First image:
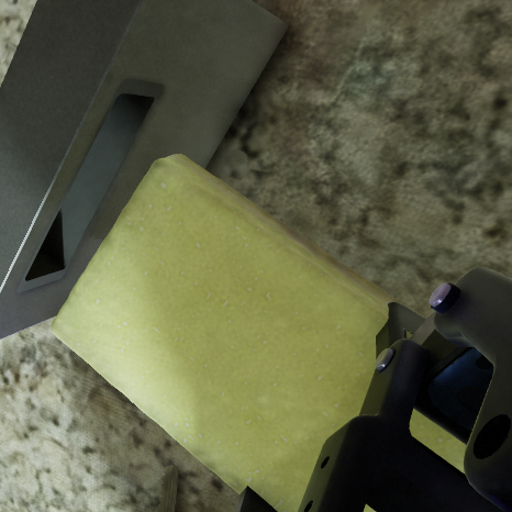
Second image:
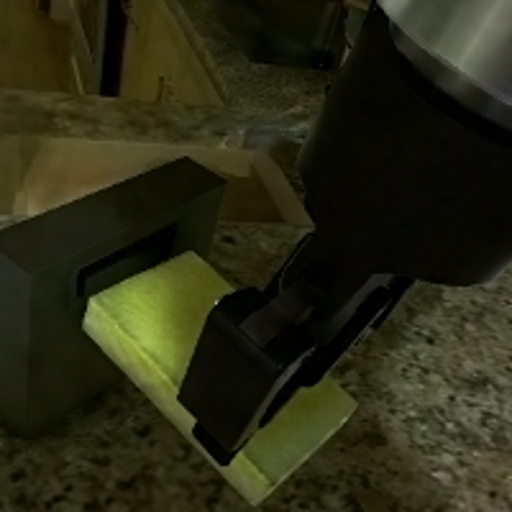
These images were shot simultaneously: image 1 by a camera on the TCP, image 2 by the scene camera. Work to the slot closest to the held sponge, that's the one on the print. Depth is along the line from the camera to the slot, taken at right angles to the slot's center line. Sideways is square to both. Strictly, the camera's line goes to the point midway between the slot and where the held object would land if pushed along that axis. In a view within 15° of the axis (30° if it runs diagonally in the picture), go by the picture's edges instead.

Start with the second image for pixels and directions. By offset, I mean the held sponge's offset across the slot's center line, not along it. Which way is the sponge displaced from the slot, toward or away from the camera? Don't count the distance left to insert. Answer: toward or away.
toward
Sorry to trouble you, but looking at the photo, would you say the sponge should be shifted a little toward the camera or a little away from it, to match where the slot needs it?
away
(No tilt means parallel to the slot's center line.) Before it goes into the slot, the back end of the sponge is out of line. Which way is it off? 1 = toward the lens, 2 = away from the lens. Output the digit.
2
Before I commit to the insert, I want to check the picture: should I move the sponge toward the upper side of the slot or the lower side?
Move it toward the upper side in the picture.
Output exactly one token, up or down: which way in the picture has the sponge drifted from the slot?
down
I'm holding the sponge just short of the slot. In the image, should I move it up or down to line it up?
up
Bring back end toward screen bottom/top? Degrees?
Toward screen top, 8°
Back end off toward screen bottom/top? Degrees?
Toward screen bottom, 8°
